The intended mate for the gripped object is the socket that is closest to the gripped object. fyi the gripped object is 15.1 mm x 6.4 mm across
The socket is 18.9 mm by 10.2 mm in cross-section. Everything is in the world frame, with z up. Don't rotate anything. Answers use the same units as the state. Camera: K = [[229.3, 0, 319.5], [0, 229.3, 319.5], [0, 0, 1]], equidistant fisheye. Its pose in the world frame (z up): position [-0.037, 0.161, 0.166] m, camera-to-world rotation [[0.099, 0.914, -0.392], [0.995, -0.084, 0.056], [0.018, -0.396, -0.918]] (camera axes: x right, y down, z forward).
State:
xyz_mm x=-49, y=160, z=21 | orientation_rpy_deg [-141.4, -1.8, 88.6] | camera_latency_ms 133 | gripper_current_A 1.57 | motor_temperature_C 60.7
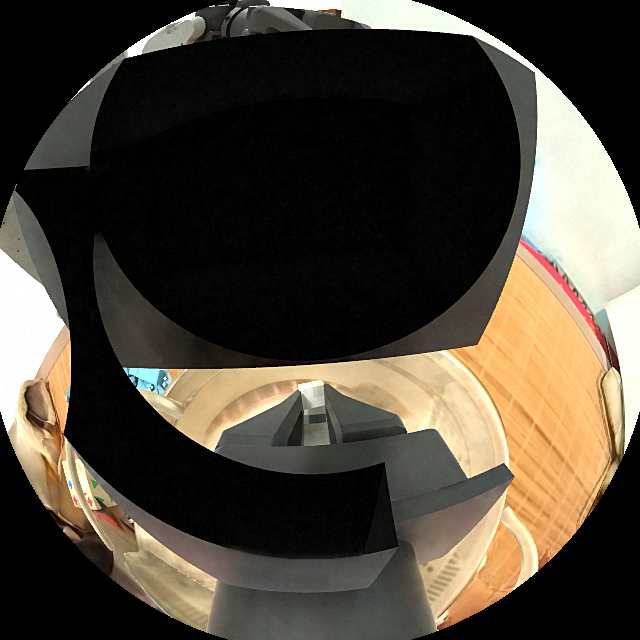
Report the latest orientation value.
[-141.4, -1.8, 88.6]

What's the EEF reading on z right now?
21 mm

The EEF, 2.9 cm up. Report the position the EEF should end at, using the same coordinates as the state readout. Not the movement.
x=-49, y=160, z=50
